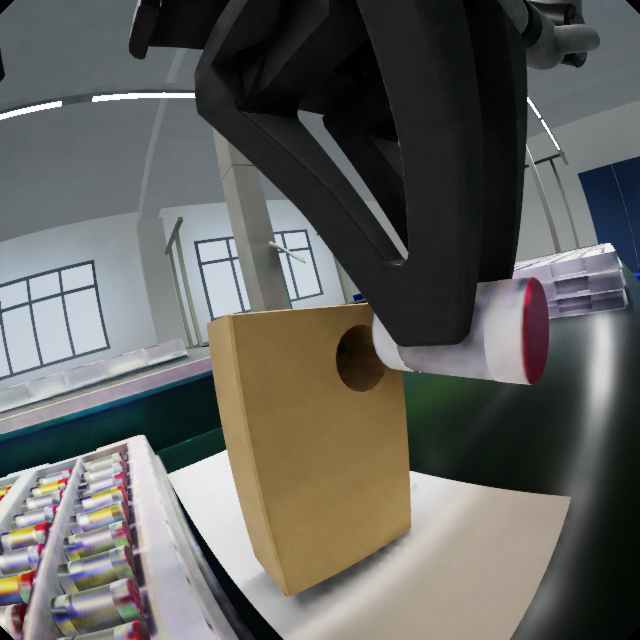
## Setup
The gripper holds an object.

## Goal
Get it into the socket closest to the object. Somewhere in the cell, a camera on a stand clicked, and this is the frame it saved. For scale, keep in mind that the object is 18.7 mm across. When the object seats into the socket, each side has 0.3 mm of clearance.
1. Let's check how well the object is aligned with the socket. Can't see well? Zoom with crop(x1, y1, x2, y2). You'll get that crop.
crop(250, 70, 640, 460)
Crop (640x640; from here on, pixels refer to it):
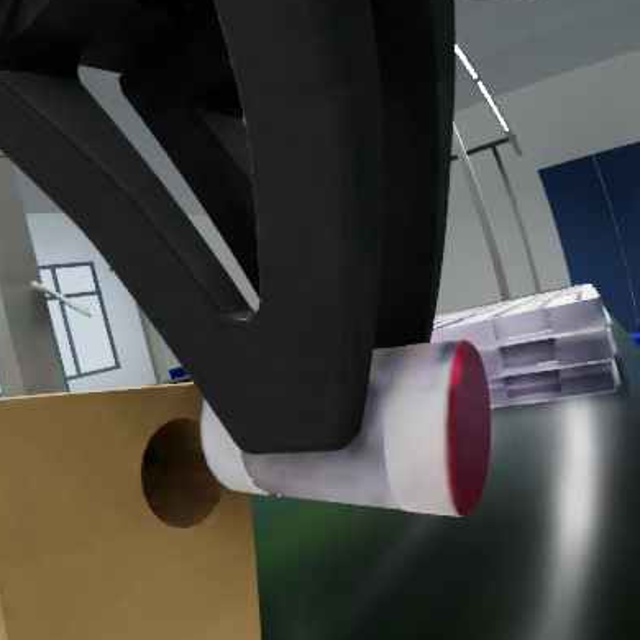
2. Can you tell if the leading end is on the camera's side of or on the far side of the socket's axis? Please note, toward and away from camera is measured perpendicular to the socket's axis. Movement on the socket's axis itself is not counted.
camera's side
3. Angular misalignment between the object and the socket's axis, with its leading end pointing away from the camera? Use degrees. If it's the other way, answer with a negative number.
-2
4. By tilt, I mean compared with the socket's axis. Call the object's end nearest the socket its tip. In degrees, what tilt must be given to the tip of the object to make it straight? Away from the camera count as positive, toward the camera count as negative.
+2°
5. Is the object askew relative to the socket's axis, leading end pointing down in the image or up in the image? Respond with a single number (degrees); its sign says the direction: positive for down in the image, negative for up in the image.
-5
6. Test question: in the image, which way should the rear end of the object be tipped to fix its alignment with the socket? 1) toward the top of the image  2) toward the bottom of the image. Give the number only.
1
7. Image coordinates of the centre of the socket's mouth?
(185, 473)
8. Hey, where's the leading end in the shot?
(243, 426)
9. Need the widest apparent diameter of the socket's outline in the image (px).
111
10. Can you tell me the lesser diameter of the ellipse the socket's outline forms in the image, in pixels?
84
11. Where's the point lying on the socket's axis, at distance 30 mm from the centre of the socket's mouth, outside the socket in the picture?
(331, 472)
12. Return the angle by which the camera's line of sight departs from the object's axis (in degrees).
50
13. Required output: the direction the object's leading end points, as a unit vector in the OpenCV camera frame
[-0.57, 0.01, 0.82]
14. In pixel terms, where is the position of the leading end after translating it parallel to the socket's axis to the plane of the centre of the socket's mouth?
(169, 433)
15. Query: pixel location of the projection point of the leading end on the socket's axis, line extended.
(260, 473)
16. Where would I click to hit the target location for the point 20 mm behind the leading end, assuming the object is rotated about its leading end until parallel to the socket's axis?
(363, 414)
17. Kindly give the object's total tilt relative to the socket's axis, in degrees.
5
